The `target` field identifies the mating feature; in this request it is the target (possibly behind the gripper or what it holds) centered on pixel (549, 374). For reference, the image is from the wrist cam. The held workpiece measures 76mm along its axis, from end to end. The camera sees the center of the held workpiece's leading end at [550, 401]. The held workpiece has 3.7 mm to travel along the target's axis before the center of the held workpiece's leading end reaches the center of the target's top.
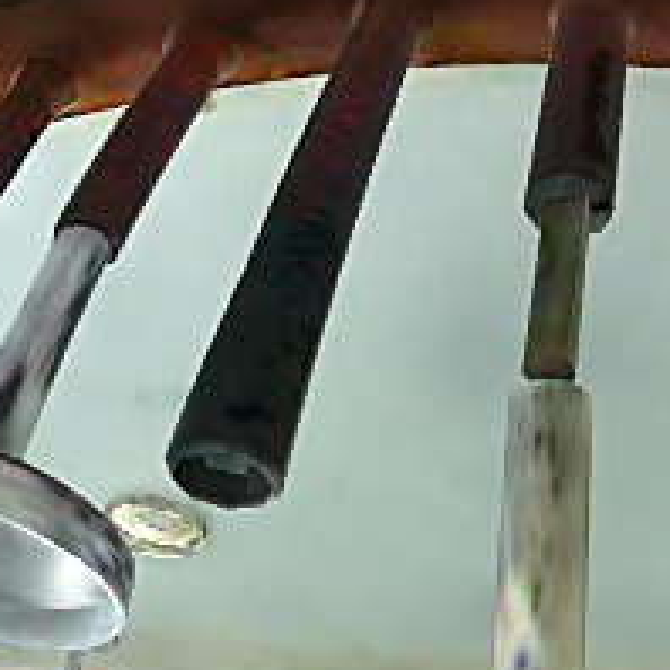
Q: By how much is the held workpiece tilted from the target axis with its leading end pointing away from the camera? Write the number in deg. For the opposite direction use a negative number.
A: -6

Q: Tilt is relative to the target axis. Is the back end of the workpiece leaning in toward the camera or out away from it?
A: away

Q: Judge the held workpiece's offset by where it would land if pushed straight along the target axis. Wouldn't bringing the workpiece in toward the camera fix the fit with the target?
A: Yes

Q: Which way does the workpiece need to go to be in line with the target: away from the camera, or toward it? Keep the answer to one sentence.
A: It needs to go toward the camera.
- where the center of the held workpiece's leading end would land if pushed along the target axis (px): [552, 382]
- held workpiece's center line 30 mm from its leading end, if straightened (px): [538, 581]
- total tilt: 6°
